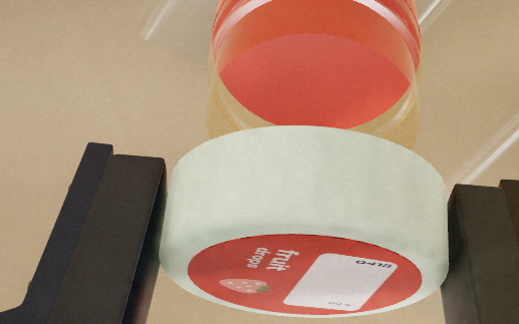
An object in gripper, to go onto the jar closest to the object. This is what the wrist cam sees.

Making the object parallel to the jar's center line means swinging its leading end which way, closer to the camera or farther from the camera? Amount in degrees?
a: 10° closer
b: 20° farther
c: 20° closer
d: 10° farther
b
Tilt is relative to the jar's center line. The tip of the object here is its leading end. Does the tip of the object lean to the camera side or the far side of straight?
It leans to the camera side, by 20°.
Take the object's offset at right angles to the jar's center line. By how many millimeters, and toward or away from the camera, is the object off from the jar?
2.4 mm away from the camera.
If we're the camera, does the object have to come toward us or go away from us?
toward us
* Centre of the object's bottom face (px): (309, 194)
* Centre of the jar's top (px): (313, 124)
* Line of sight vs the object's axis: 65°
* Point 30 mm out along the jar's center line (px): (306, 224)
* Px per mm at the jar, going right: 4.5
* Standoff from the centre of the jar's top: 19.4 mm
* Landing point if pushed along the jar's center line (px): (313, 133)
